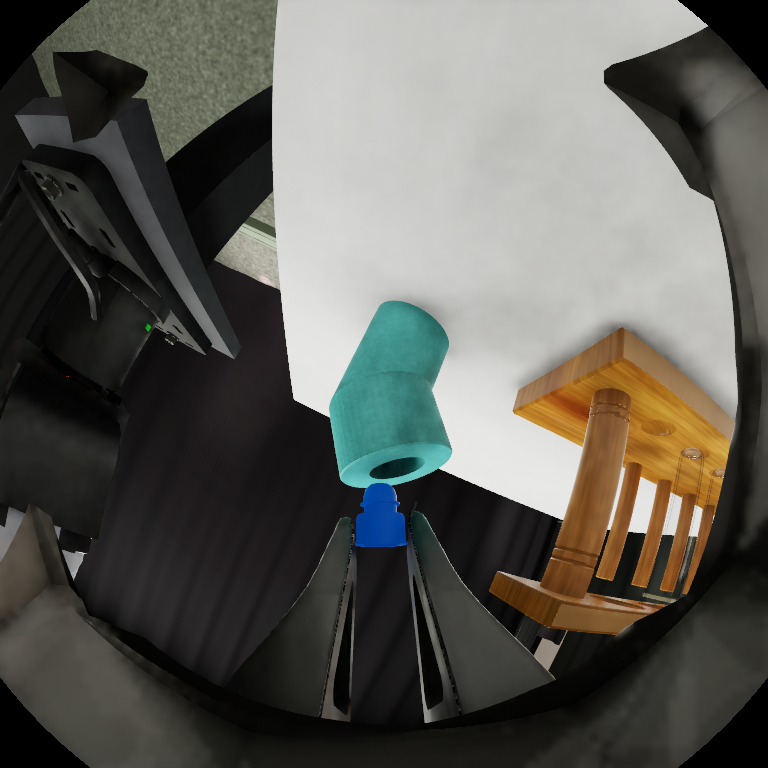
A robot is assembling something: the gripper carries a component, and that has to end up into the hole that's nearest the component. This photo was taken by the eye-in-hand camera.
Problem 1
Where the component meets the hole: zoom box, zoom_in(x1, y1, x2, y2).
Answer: zoom_in(270, 400, 450, 580)
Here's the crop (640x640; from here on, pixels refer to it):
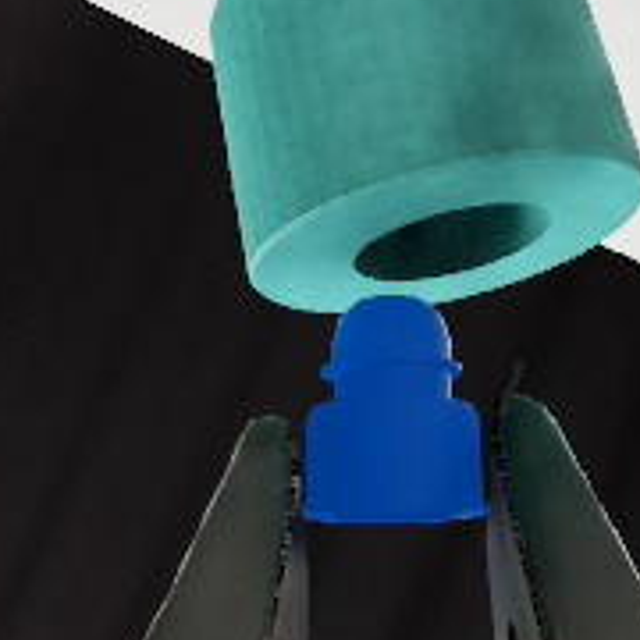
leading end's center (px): (390, 303)
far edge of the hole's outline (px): (457, 273)
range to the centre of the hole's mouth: 11.6 cm
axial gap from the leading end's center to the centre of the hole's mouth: 5.2 mm
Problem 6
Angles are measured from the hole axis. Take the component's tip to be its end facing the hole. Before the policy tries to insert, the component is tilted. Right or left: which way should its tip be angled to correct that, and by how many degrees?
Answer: Left, 11.1 degrees
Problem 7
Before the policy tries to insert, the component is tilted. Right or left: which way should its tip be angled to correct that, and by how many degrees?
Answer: Left, 11.1 degrees
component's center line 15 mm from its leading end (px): (393, 462)
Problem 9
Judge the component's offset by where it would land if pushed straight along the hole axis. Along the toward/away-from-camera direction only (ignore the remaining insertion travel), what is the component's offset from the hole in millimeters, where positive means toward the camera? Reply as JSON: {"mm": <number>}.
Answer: {"mm": 3.1}
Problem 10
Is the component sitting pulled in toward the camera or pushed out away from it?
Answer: Pulled in toward the camera, 3.1 mm.
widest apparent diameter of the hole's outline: 204 px
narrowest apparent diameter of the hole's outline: 62 px
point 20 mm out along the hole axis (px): (503, 441)
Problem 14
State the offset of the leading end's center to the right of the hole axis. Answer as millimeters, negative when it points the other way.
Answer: -7.1
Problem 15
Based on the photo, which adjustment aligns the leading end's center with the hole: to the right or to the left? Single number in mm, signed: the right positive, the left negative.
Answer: 7.1
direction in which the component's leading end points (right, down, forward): [-0.02, -0.85, 0.53]
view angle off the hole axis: 72.1°
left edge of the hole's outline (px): (353, 268)
